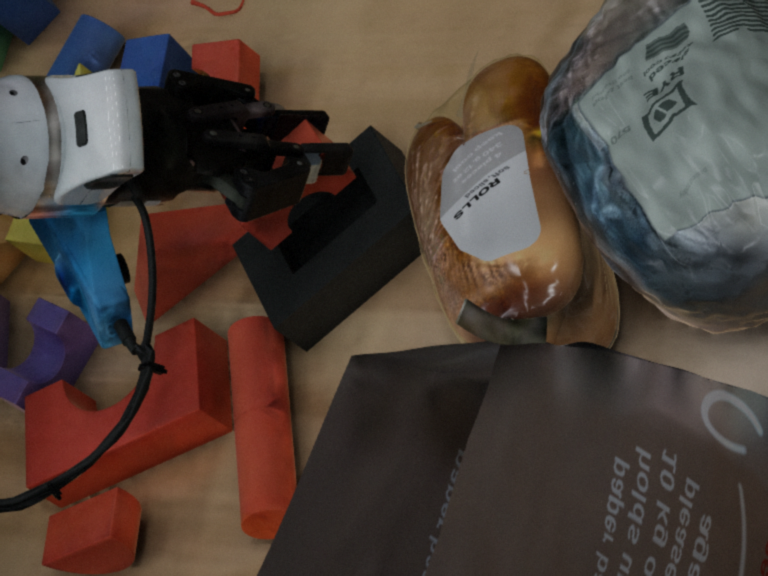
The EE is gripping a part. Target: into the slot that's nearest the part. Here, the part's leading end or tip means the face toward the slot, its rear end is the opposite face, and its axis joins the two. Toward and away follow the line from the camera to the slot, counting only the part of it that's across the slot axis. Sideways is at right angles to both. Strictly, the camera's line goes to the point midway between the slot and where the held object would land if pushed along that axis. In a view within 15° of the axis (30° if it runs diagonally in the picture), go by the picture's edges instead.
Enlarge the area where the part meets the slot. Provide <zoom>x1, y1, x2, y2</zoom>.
<zoom>250, 100, 450, 300</zoom>
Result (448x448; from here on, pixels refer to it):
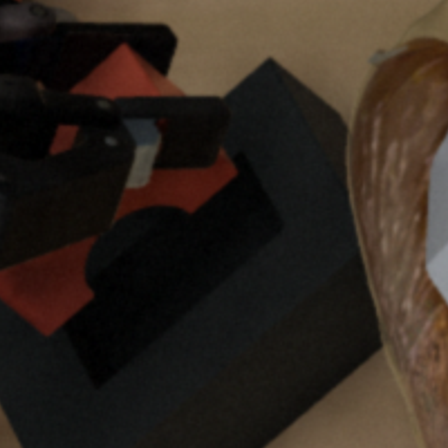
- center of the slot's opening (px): [169, 270]
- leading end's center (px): [118, 217]
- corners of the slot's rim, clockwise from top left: [54, 311], [242, 149], [286, 227], [96, 391]
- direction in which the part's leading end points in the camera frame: [0.51, 0.43, 0.75]
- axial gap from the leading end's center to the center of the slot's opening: 29 mm
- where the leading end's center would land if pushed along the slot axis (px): [175, 260]
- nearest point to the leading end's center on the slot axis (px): [112, 226]
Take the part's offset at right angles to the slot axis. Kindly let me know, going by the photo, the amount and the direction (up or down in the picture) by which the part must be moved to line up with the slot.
Down, 3 mm
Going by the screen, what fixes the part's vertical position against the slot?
Bring it lower
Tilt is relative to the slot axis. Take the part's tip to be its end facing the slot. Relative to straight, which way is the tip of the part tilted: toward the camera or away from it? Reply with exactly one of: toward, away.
away
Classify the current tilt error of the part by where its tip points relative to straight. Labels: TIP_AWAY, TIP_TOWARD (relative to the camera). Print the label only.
TIP_AWAY
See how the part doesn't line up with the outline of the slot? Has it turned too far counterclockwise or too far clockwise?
counterclockwise
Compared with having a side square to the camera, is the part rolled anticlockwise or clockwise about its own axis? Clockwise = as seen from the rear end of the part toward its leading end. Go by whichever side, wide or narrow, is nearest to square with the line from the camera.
clockwise
